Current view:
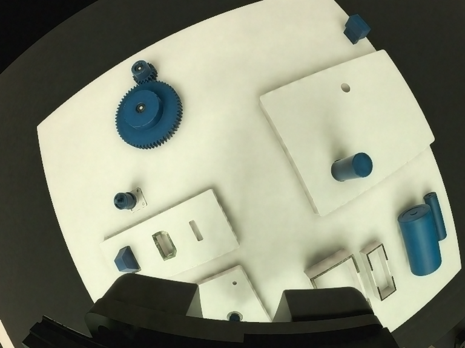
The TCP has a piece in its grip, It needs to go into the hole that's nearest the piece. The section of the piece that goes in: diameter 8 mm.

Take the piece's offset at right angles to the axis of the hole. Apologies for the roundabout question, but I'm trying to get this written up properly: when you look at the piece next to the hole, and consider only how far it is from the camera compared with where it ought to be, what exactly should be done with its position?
Move it farther from the camera
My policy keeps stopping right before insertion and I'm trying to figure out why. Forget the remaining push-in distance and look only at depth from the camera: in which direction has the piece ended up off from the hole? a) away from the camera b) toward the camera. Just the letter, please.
b
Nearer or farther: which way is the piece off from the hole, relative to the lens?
Nearer
